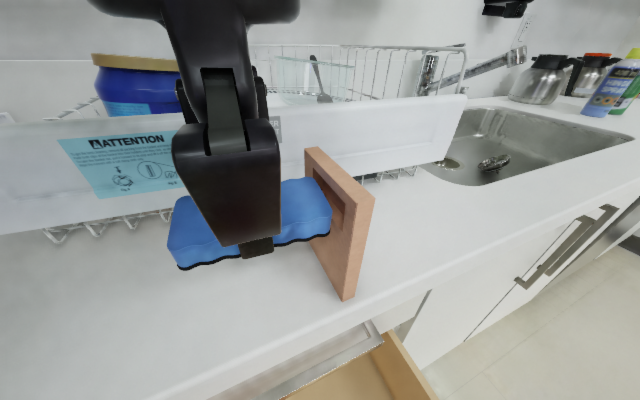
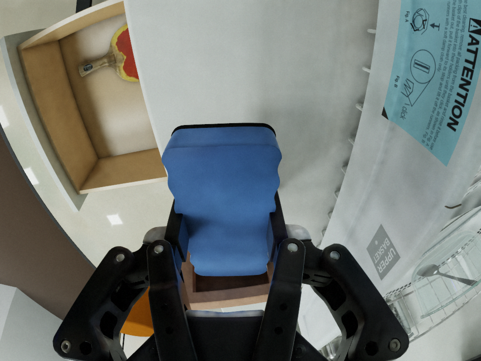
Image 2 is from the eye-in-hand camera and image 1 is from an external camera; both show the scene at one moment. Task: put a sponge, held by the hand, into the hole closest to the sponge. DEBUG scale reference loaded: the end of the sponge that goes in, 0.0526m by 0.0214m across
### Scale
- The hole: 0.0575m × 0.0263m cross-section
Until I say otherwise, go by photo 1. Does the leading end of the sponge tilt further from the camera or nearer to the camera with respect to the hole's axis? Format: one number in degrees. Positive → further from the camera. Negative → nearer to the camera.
-4
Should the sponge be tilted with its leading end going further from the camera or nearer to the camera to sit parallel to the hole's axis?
further
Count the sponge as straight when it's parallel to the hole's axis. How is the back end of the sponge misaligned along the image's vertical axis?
Tilted up
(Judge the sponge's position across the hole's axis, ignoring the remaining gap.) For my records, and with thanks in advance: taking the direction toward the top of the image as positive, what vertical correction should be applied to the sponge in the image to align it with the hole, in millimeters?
+3.9 mm
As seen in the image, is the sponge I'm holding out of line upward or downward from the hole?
downward
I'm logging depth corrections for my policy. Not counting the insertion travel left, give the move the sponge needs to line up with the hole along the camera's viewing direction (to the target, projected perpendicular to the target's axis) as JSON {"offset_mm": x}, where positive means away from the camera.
{"offset_mm": -5.9}
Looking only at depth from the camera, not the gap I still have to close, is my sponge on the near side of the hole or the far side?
It's on the far side.
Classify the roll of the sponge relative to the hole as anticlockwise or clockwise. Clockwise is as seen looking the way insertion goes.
clockwise
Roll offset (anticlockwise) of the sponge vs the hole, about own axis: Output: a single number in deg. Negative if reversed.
-5
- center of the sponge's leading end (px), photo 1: x=322, y=202
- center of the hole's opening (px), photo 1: x=326, y=197
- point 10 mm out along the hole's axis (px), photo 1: x=314, y=199
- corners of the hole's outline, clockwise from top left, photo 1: x=312, y=166, x=345, y=203, x=342, y=232, x=312, y=192
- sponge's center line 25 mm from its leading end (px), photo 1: x=292, y=208
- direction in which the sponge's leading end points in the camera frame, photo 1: [0.94, -0.18, 0.29]
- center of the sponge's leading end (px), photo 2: x=231, y=264
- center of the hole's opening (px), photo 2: x=229, y=273
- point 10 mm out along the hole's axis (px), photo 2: x=227, y=266
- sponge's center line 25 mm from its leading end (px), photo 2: x=229, y=245
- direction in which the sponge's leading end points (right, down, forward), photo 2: [0.01, 0.79, 0.61]
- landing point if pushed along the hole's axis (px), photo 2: x=231, y=265
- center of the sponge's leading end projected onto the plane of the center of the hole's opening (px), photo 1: x=324, y=202
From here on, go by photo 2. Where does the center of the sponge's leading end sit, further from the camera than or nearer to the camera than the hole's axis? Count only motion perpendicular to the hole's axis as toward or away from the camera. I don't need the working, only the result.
further
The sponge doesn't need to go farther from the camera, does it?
No, it doesn't.
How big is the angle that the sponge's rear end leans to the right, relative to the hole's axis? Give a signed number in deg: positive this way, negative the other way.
+4
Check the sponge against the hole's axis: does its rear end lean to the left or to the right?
right
